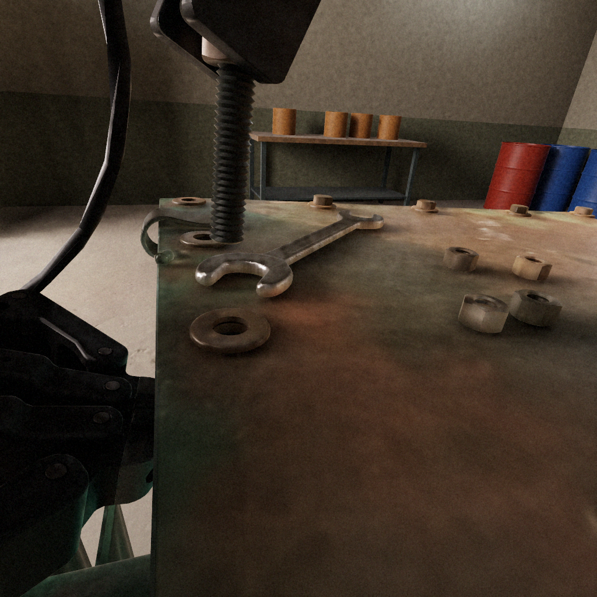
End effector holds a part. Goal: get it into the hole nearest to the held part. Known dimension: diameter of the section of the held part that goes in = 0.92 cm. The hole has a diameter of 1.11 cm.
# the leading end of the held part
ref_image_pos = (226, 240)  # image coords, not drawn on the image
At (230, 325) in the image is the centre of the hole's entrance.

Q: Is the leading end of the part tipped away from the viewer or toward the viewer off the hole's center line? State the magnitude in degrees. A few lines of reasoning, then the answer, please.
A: If it were straight, the part would be seen about 73° from end-on
It's seen about 74° from end-on
Its top leans 74 - 73 = 1° away from the viewer, so its leading end points toward the viewer
Final answer: 1° toward

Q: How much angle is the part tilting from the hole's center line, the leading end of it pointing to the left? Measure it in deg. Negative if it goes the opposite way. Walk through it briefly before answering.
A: Leading end at (226, 240)
30 mm back along its center line: (234, 116)
If it were straight, that would be at (228, 116)
The difference has a component of 5.7 px to the right
At about 4.36 px/mm, that's 5.7 / 4.36 = 1.3 mm
Its top leans asin(1.3 / 30) = 2° that way, so its leading end points to the left
Final answer: 2

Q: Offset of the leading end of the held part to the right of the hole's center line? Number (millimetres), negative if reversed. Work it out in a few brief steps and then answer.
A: Leading end at (226, 240), hole at (230, 325)
Gap along the axis ≈ 26.8 mm
Pushed straight in, it lands at (225, 326)
Its miss has a component of 5.4 px to the left
Scale that way ≈ 3.38 px/mm
Offset = 5.4 / 3.38 = 1.6 mm
Final answer: -1.6

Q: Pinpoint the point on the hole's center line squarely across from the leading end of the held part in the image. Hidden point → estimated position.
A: (232, 240)
